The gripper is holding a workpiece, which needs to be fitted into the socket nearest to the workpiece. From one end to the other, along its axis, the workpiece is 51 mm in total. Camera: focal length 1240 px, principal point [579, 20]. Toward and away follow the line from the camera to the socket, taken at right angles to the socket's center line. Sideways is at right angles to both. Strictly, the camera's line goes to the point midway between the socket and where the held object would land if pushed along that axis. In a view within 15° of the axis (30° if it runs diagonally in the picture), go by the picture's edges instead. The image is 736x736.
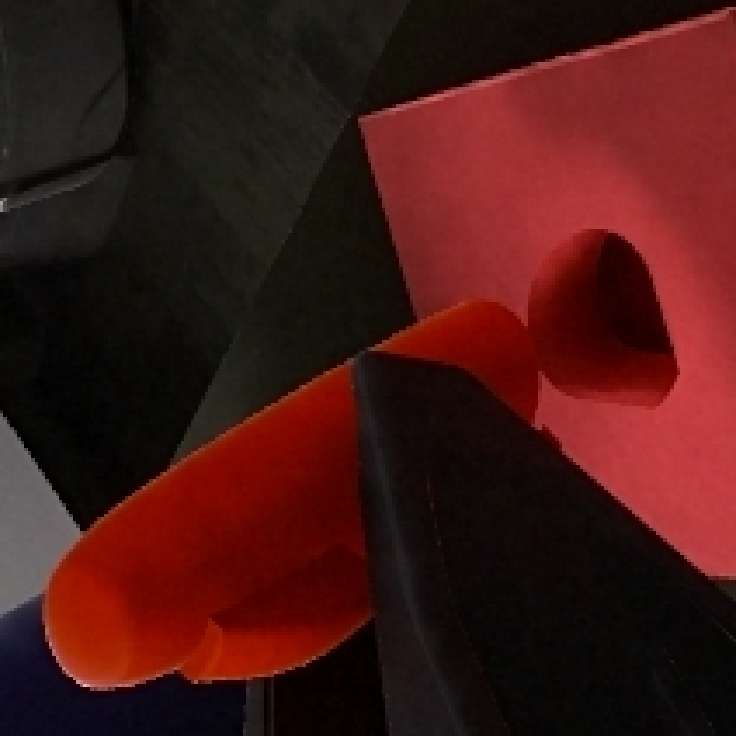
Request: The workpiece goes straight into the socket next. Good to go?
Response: No. Tilt the workpiece's tail end 4° away from the viewer, pivoting on its leading end. Then guide it straight in.
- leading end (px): [480, 394]
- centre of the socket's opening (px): [595, 321]
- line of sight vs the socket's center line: 42°
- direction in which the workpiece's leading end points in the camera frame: [0.53, -0.11, 0.84]
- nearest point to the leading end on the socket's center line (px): [480, 393]
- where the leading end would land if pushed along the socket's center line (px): [596, 322]
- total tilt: 4°
